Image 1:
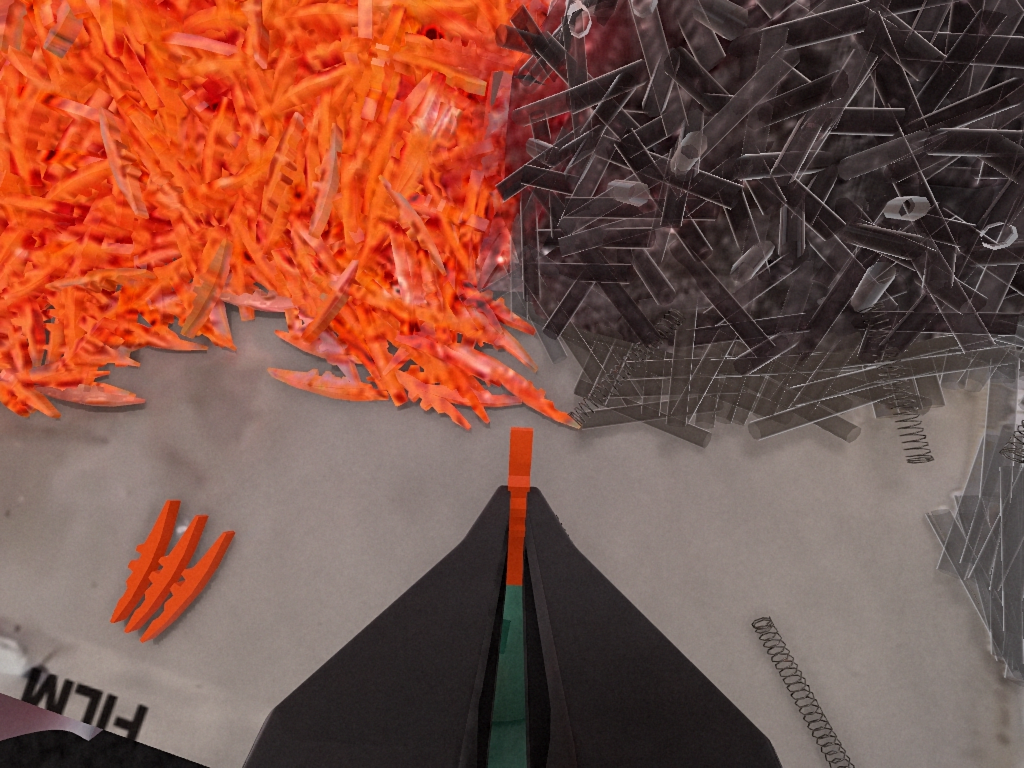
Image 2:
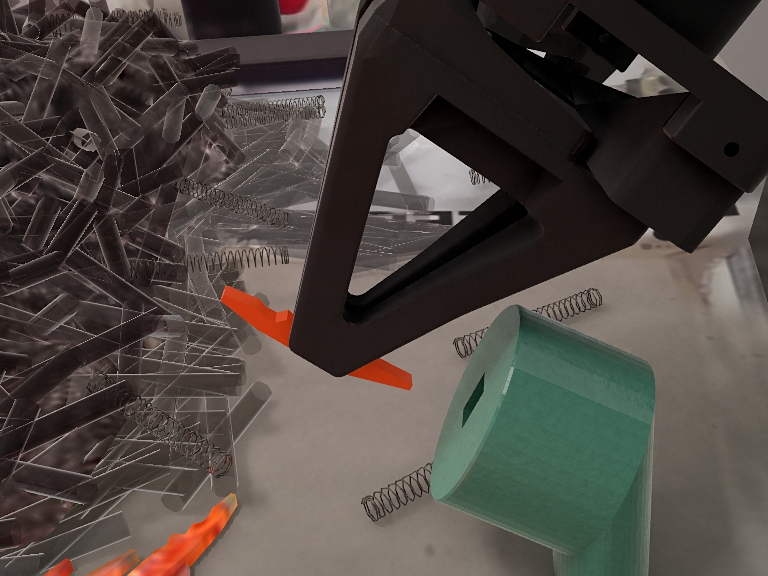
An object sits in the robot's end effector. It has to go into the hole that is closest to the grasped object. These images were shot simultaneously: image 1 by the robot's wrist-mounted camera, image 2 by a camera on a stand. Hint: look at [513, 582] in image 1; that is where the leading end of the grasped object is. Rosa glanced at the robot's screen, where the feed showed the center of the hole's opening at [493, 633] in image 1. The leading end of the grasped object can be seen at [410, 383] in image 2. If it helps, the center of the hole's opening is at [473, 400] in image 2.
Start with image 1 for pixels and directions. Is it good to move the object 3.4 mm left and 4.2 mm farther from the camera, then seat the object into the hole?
Not yet. That move goes the wrong way. Swing the object's tail end 5 degrees right and 7 degrees farther from the camera, pivoting on its leading end. Roll it 8 degrees clockwise, as seen from its tail end. Shift the object 3.4 mm left and 4.2 mm closer to the camera. Then push it straight in.
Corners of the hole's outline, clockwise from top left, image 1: [483, 614], [510, 620], [504, 654], [473, 647]
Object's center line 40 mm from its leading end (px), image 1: [520, 459]
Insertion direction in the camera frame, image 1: [-0.14, 0.96, 0.26]
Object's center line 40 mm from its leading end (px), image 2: [256, 306]
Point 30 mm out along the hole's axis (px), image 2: [353, 350]
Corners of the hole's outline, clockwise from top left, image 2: [484, 371], [483, 391], [461, 429], [463, 408]
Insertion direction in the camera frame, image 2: [0.92, 0.39, 0.09]
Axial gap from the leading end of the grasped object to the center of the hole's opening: 14.3 mm
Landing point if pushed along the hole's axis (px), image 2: [465, 406]
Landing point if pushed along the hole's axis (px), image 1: [506, 623]
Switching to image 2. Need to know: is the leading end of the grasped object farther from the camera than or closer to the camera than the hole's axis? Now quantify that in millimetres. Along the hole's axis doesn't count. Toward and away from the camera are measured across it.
Farther, 5.0 mm
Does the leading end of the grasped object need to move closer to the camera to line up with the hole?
Yes
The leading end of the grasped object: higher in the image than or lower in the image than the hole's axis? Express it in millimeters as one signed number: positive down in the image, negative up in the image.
1.9
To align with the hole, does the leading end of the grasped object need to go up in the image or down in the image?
Up
